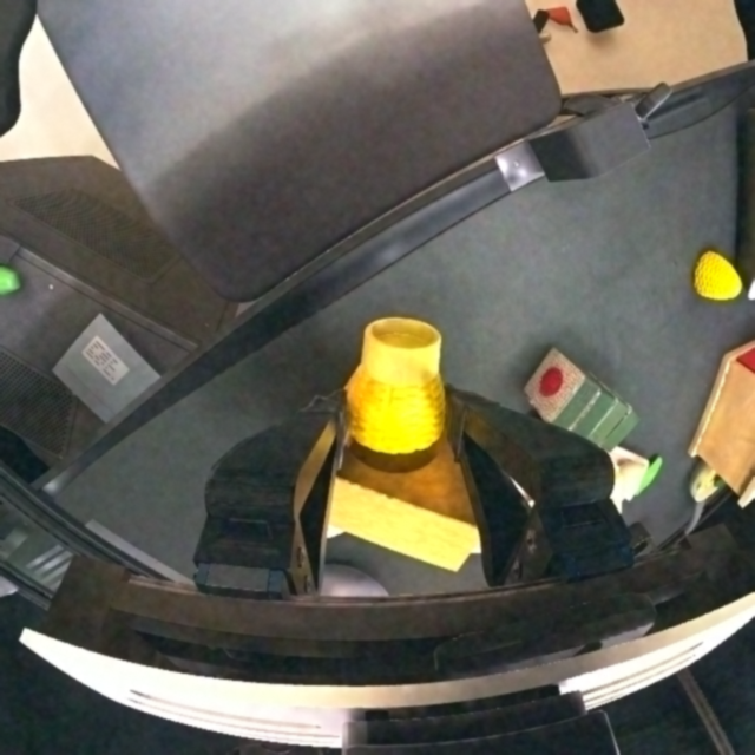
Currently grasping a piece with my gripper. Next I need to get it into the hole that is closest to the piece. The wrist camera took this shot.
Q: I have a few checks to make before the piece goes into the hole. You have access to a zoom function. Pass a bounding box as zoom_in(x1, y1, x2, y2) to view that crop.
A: zoom_in(270, 260, 510, 500)
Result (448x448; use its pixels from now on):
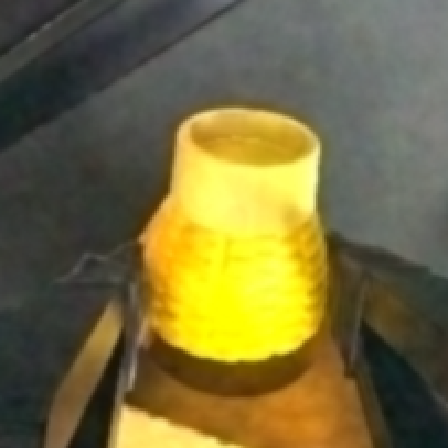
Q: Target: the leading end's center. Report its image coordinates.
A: (230, 304)
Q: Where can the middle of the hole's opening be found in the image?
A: (231, 320)
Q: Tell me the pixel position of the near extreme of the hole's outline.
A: (219, 397)
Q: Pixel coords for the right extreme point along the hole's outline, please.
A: (323, 333)
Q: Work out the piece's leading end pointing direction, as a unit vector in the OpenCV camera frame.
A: [-0.06, 0.85, 0.52]
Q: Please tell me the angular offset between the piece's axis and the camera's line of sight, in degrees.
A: 52.0
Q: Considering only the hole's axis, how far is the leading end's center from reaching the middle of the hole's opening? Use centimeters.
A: 0.5 cm
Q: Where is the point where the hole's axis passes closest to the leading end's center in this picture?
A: (233, 304)
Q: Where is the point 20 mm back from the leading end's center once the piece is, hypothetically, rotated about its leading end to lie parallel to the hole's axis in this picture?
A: (241, 236)
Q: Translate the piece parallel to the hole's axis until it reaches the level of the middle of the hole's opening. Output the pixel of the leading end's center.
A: (228, 320)
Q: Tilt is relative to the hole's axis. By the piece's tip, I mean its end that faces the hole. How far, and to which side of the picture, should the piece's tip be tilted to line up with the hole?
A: 2.0° to the left
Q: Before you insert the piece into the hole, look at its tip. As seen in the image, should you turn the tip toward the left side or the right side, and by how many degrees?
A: The left side, 2.0 degrees
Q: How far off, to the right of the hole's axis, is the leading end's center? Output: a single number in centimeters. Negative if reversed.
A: -0.1
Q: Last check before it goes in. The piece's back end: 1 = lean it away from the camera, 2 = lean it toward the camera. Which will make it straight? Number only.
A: 2
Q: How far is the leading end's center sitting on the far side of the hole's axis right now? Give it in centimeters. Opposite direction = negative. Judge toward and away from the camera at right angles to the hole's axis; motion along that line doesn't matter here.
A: 0.0
